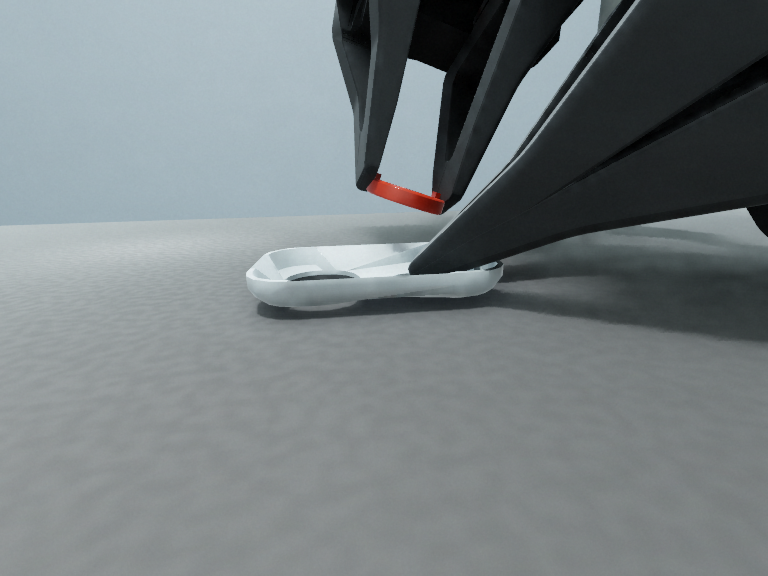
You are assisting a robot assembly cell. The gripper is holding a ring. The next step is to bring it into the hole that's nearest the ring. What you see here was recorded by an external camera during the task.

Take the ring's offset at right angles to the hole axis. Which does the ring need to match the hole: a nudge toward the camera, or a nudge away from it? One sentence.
It needs a nudge toward the camera.
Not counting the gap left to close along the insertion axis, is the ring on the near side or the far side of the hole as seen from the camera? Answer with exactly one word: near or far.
far
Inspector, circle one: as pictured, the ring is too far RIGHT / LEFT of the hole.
Right
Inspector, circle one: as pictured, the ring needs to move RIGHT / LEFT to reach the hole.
Left
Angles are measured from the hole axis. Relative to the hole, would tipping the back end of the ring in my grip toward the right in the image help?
No
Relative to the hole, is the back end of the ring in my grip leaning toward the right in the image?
Yes
